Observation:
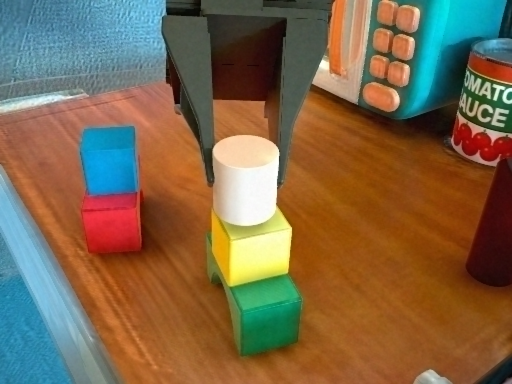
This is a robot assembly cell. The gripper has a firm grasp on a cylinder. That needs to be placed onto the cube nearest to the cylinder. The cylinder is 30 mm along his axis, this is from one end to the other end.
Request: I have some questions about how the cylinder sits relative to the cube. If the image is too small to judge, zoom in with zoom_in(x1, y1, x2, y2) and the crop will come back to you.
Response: zoom_in(190, 120, 340, 270)
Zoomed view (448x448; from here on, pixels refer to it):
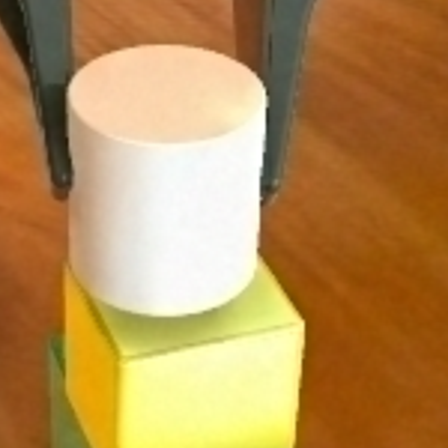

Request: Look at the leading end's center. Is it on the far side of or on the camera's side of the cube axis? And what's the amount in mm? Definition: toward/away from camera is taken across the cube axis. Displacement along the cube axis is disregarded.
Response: camera's side, 0.6 mm

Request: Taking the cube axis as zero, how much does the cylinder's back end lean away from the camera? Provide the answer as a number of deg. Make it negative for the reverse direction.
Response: -1
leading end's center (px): (163, 259)
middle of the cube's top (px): (183, 288)
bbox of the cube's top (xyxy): [60, 221, 312, 364]
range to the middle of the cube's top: 25.1 cm
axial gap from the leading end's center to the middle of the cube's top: 5.8 mm
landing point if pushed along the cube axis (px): (162, 290)
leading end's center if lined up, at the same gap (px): (184, 258)
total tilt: 1°
